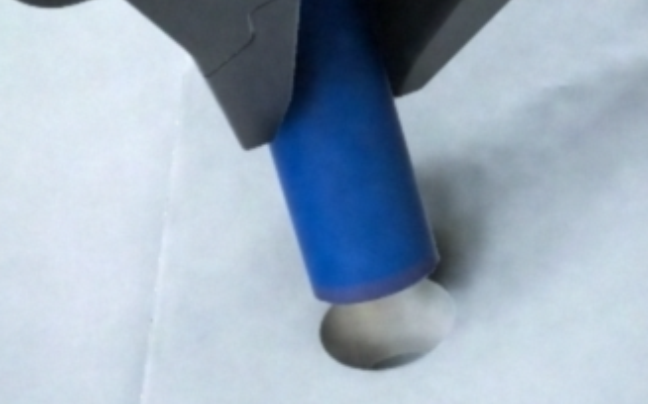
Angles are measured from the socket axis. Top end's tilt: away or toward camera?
away

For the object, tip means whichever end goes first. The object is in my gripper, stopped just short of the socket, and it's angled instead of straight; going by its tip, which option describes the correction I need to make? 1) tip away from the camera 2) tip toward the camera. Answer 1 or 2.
1
